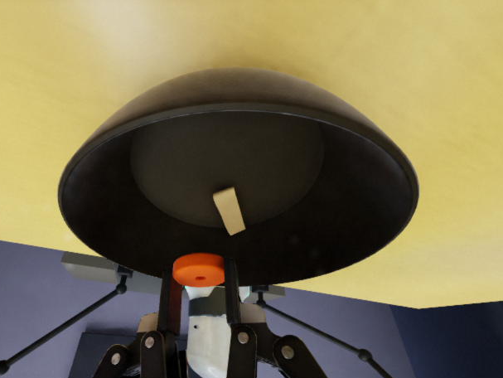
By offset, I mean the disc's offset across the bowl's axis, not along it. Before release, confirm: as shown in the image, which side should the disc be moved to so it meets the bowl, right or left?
Right

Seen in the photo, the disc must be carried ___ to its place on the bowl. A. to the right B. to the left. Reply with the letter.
A

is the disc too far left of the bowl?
yes

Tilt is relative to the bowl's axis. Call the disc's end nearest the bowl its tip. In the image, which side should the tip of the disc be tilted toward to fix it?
Right

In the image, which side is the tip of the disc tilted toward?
Left

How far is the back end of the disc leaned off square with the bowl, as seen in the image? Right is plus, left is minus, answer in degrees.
5°

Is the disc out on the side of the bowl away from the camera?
Yes

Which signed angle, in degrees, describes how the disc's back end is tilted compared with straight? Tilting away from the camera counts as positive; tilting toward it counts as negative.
-5°

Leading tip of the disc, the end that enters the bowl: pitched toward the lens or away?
Away
